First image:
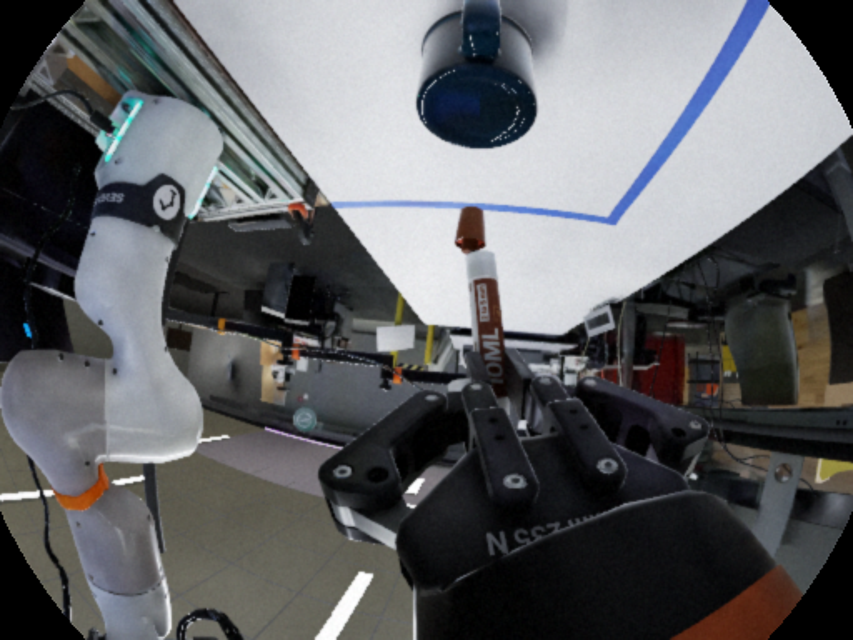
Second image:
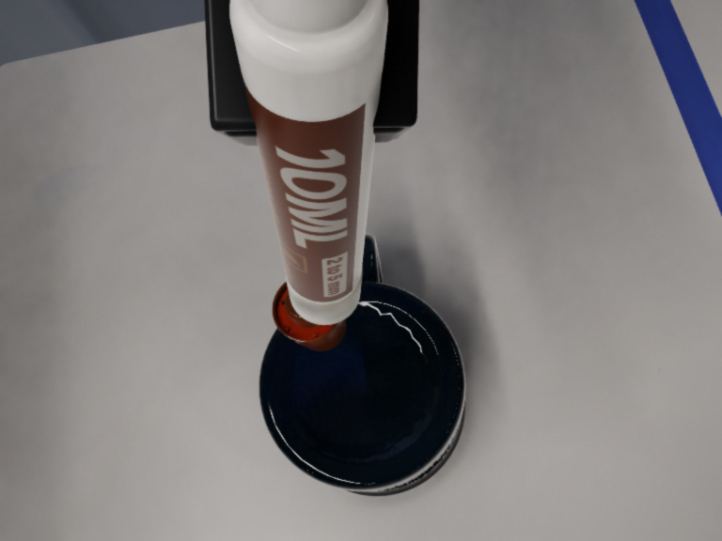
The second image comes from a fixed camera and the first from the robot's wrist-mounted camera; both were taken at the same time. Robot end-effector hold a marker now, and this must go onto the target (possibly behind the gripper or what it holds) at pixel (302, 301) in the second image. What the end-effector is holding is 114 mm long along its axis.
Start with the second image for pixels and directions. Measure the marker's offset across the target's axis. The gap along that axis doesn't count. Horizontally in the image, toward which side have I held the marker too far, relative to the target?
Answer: The right.

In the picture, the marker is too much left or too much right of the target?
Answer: Too much right

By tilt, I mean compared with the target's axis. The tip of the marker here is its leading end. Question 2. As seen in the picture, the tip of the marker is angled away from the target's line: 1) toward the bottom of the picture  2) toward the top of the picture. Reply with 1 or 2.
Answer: 1

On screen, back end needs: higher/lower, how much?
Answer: Lower, 2.8°

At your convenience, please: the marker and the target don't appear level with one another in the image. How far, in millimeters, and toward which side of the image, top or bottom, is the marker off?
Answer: Toward the top, 1.6 mm

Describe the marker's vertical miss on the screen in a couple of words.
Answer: Too far up

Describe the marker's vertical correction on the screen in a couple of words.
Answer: Move it down

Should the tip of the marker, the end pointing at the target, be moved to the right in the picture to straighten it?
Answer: Yes
